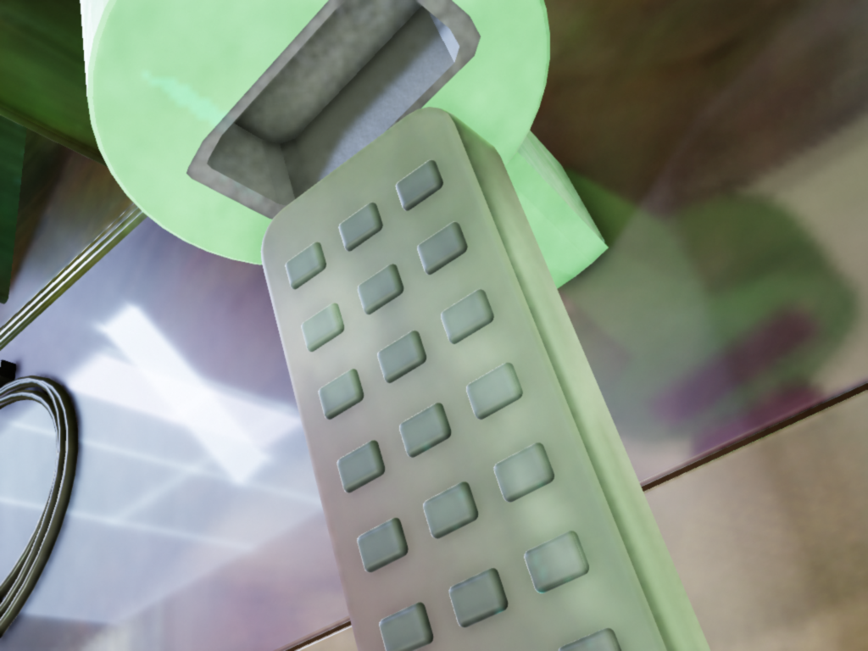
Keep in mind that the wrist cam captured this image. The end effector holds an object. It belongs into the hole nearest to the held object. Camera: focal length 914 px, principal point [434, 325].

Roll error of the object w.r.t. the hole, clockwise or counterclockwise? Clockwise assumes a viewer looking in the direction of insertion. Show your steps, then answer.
Across its leading end, its midline runs from [296, 235] to [455, 120]
Matched to the hole, that would run from [302, 238] to [450, 116]
So it's rolled about 4° clockwise
Answer: Clockwise
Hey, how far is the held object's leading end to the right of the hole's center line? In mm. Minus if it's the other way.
2.0
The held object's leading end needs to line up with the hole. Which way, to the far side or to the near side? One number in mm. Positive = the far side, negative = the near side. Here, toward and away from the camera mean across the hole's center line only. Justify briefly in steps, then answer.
Leading end at [372, 180], hole at [333, 104]
Gap along the axis ≈ 19.9 mm
Pushed straight in, it lands at [349, 116]
Its miss has a component of 17.0 px to the far side
Scale that way ≈ 4.11 px/mm
Offset = 17.0 / 4.11 = 4.1 mm
Answer: -4.1
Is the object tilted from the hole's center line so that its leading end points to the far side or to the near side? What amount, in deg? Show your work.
If it were straight, the object would be seen about 42° from end-on
It's seen about 53° from end-on
Its rear end leans 53 - 42 = 11° to the far side, so its leading end points to the near side
Answer: Near side, 11°
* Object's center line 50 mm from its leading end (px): [451, 417]
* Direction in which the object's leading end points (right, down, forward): [-0.29, -0.84, 0.46]
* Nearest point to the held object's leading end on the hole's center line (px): [356, 168]
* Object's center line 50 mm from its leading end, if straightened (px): [448, 390]
